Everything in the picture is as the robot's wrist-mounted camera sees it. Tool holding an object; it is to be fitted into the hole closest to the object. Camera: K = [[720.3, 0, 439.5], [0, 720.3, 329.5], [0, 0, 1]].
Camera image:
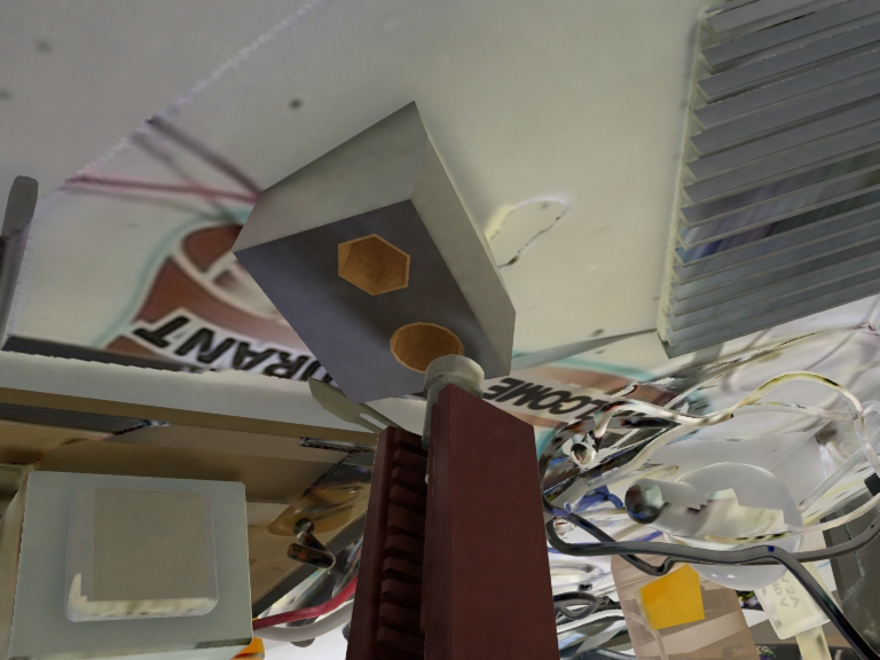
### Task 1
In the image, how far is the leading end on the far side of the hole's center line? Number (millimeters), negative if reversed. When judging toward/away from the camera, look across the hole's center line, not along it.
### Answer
2.1
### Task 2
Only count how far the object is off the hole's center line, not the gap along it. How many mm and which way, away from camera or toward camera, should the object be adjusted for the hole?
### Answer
2.1 mm toward the camera.
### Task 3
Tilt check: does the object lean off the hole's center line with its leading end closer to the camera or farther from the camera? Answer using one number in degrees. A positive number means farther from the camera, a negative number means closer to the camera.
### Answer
1
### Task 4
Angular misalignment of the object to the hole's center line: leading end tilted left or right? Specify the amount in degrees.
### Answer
left, 2°
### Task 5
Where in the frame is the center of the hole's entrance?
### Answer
(427, 349)
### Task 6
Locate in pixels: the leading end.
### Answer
(455, 371)
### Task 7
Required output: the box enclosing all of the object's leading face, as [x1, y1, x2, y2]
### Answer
[426, 351, 484, 389]
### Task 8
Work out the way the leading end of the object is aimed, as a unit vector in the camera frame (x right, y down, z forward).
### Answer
[0.10, -0.71, 0.70]
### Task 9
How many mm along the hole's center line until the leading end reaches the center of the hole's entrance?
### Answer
2.9 mm
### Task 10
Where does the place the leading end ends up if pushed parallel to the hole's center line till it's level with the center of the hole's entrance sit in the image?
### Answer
(457, 361)
